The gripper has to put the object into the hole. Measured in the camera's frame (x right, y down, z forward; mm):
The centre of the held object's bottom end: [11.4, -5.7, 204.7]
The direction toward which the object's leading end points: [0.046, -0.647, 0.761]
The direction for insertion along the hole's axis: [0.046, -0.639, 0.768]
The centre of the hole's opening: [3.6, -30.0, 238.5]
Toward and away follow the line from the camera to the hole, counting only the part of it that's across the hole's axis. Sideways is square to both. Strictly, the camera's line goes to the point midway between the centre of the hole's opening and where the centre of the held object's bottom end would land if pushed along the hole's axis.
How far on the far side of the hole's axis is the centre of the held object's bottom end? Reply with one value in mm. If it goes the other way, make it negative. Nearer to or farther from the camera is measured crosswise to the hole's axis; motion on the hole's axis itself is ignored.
-2.9
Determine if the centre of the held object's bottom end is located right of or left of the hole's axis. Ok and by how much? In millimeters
right, 9.8 mm
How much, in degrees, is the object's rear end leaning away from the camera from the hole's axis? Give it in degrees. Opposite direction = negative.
1
